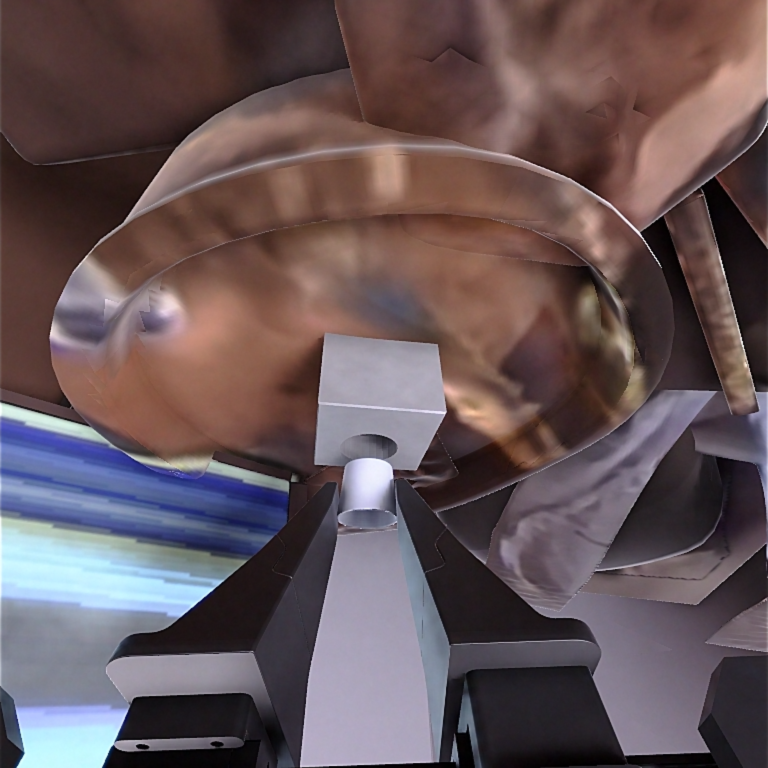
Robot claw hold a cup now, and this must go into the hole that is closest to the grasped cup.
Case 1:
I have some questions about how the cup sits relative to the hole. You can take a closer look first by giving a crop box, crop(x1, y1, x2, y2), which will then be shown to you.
crop(300, 410, 430, 540)
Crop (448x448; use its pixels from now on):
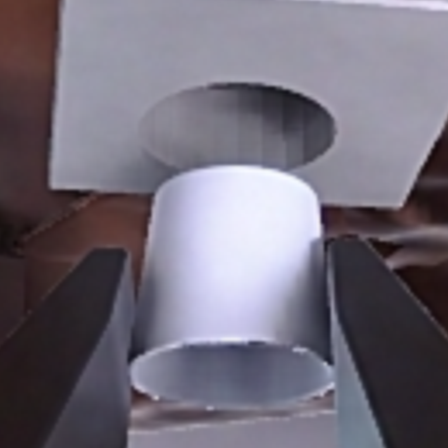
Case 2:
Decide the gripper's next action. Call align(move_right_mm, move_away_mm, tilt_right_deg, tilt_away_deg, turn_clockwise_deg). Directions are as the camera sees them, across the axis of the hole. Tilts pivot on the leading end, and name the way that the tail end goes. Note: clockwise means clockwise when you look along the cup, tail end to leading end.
align(0.1, -4.1, 1, -1, 0)
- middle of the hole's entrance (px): [237, 133]
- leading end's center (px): [236, 200]
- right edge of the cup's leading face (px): [319, 201]
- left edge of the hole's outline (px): [137, 132]
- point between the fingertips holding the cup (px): [247, 266]
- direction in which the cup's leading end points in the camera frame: [0.00, -0.81, 0.59]
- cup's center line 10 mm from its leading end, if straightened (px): [235, 287]
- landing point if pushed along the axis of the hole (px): [236, 150]
